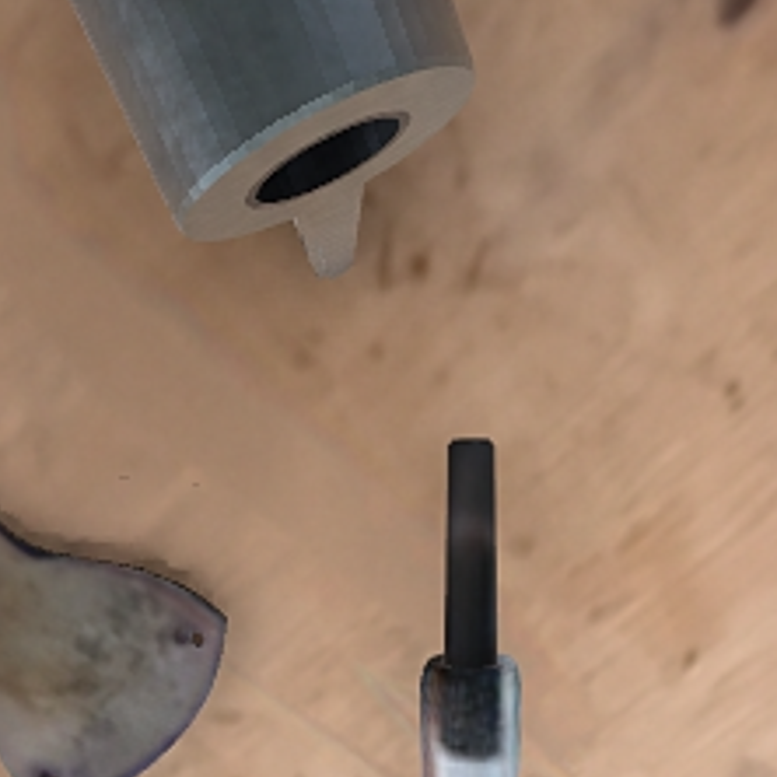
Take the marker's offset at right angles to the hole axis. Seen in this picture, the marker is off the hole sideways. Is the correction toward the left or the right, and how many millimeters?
Toward the left, 2.5 mm

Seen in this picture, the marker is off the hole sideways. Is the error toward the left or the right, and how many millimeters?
Toward the right, 2.5 mm

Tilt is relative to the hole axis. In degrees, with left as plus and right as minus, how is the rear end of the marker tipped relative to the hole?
+23°

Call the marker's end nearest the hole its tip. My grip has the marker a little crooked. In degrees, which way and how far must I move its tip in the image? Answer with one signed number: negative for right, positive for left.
23°

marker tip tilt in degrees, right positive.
23

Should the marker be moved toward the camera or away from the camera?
away from the camera

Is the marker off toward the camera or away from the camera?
toward the camera

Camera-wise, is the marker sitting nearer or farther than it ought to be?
nearer
